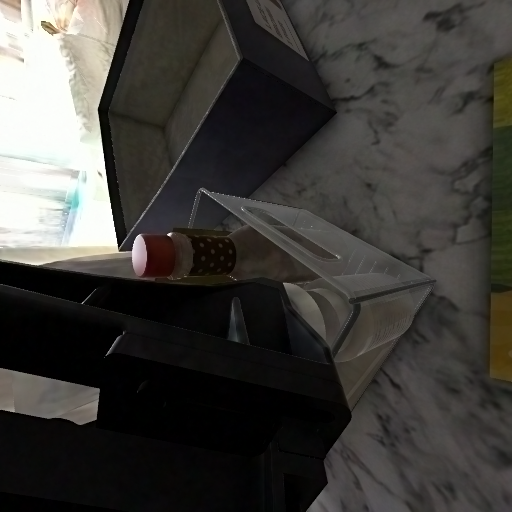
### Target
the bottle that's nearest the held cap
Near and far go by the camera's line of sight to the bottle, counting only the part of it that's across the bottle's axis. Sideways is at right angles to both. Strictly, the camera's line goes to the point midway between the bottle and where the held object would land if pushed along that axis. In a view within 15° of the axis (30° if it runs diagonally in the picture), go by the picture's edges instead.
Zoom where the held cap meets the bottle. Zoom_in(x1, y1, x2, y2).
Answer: zoom_in(250, 240, 410, 400)
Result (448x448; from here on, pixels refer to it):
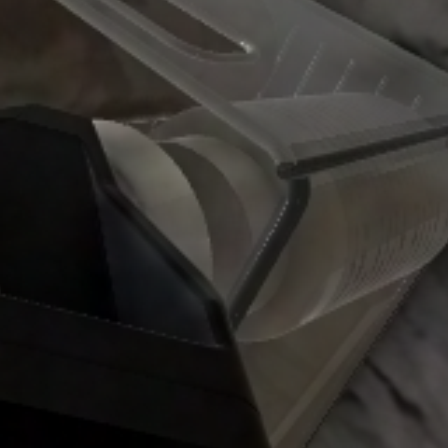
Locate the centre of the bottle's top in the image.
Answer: [167, 236]
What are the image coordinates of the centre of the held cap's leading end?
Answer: [110, 235]
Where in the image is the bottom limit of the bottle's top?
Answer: [197, 335]
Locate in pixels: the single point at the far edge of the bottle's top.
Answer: [100, 253]
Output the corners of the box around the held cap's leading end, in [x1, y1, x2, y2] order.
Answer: [27, 119, 214, 355]
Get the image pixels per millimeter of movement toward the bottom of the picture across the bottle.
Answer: 4.9
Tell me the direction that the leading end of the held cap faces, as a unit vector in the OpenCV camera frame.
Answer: [0.71, -0.06, 0.70]
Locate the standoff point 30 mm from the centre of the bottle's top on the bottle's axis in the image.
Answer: [69, 263]
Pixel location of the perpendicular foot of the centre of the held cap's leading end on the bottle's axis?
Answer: [114, 250]
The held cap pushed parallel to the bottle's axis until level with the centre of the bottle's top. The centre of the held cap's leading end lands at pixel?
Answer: [163, 222]
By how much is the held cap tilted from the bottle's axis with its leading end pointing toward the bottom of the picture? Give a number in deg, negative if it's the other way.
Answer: -4
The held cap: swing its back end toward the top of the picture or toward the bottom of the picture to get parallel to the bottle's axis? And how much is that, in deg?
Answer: Up, 4°
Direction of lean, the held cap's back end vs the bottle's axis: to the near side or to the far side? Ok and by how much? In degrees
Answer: 0°
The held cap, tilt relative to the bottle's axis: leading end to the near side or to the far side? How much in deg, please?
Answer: 0°
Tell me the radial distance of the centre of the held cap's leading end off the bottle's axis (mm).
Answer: 3.0 mm
